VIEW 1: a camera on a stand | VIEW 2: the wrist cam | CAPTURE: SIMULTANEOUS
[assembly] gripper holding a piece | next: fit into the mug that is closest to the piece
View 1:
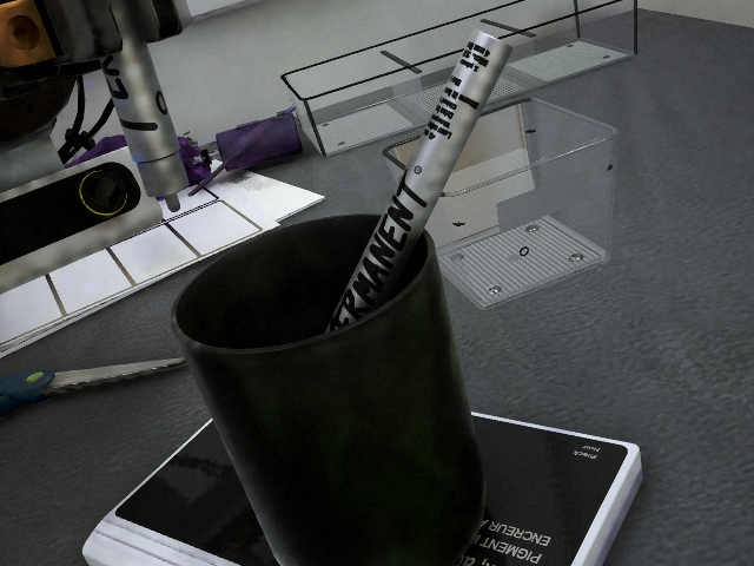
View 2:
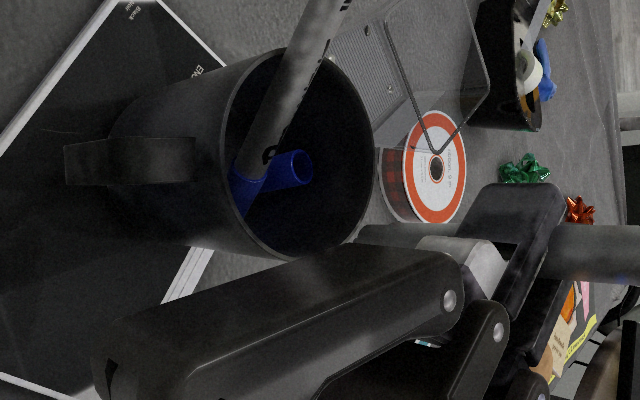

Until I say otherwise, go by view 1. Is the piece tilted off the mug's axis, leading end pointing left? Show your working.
Leading end at (176, 212)
30 mm back along its center line: (143, 113)
If it were straight, that would be at (138, 116)
The difference has a component of 5.4 px right
At about 3.61 px/mm, that's 5.4 / 3.61 = 1.5 mm
Its back end leans asin(1.5 / 30) = 3° that way, so its leading end points left
Final answer: yes
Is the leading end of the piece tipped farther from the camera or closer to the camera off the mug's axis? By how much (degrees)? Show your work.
Leading end at (176, 212)
30 mm back along its center line: (143, 113)
If it were straight, that would be at (138, 116)
The difference has a component of 1.2 px farther from the camera
At about 0.74 px/mm, that's 1.2 / 0.74 = 1.6 mm
Its back end leans asin(1.6 / 30) = 3° that way, so its leading end points closer to the camera
Final answer: closer, 3°
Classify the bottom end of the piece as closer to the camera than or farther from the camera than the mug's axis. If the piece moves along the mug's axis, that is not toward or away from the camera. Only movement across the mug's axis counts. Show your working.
View 1: leading end at (176, 212), mug at (301, 274)
View 2: leading end at (354, 242), mug at (309, 155)
Let g be the gap along the axis, d the offset away from view 1's camera, and s the offset to the right in view 1
s ≈ -28.8 mm
In view 1 it looks 29.1 mm out along the axis: 0.91 g + 0.42 d + 0.03 s = 29.1
In view 2 it looks 12.9 mm out along the axis: 0.7 g - 0.7 d - 0.13 s = 12.9
Solving: g = 26.7 mm, d = 13.6 mm
Final answer: farther
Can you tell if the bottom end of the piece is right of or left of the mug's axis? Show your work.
Leading end at (176, 212), mug at (301, 274)
Gap along the axis ≈ 26.7 mm
Pushed straight in, it lands at (206, 288)
Its miss has a component of 94.5 px left
Scale that way ≈ 3.28 px/mm
Offset = 94.5 / 3.28 = 28.8 mm
Final answer: left
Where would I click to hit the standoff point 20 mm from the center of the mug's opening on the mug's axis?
(282, 215)
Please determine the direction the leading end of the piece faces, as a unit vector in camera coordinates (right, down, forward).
[0.21, 0.89, 0.40]
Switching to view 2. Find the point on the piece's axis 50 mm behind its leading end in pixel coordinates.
(485, 248)
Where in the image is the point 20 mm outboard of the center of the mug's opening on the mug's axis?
(348, 152)
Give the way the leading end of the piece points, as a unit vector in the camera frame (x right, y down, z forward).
[-0.66, 0.03, 0.75]
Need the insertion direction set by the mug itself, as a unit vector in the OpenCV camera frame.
[-0.71, 0.00, 0.70]
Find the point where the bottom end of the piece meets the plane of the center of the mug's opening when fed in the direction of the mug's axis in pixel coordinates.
(300, 238)
